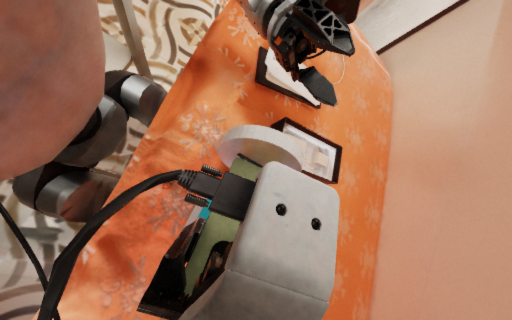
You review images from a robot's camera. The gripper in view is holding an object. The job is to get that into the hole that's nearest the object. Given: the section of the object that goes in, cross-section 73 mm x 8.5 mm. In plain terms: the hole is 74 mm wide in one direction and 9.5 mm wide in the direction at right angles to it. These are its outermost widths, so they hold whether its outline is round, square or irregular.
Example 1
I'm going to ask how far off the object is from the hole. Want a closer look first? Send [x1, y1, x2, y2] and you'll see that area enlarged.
[220, 110, 320, 210]
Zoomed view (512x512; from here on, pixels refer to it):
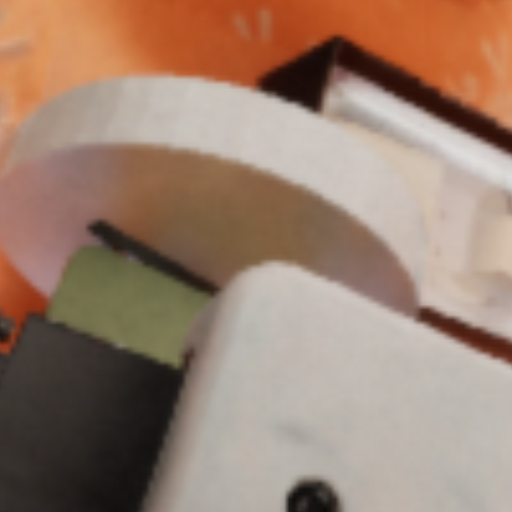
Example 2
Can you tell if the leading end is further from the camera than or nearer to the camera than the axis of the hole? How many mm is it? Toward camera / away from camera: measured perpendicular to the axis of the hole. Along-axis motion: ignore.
Can't tell exactly from this view: somewhere between 15 mm nearer and 1 mm nearer. A closer look or another angle would help.
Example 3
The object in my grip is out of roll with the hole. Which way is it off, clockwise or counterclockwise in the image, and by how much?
Counterclockwise, by 15°.
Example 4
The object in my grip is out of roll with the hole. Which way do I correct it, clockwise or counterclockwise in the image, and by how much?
Clockwise, by 15°.
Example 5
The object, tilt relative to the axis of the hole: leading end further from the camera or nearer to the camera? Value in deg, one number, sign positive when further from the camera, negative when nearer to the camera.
12
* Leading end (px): (192, 294)
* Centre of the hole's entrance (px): (195, 283)
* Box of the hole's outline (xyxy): [83, 218, 298, 339]
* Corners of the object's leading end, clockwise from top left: (91, 238), (299, 333), (286, 346), (83, 254)
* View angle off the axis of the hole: 63°
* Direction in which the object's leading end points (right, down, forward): [0.24, -0.73, 0.65]
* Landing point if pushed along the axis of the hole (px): (196, 277)
